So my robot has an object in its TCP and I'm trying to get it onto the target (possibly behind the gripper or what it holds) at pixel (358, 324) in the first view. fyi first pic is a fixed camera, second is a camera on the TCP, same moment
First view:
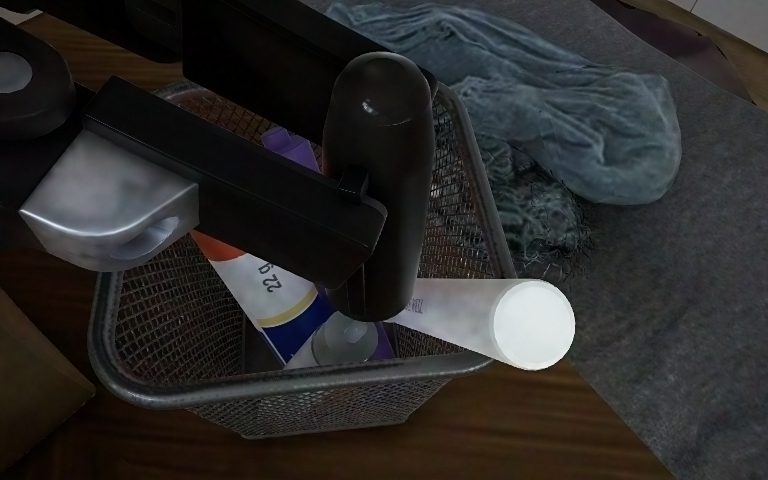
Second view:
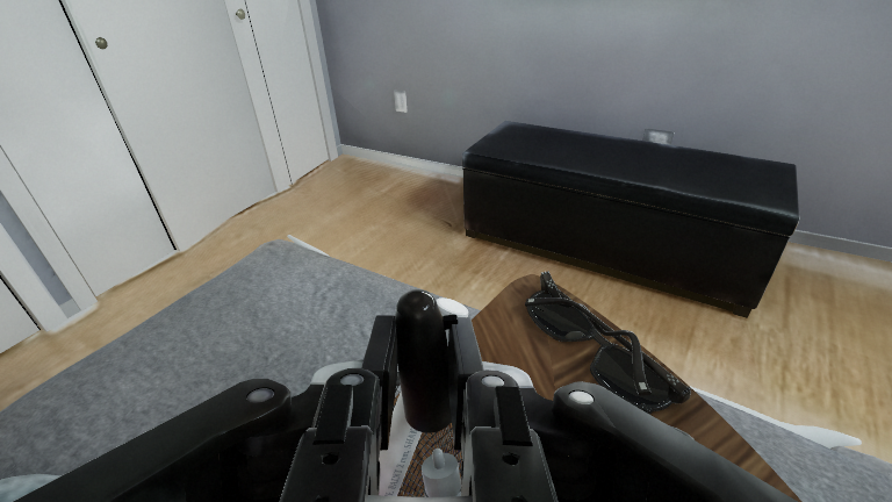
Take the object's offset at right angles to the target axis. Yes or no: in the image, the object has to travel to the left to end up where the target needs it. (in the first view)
Yes
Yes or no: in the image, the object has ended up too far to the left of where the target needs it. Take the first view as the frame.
No
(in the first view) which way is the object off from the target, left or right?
right
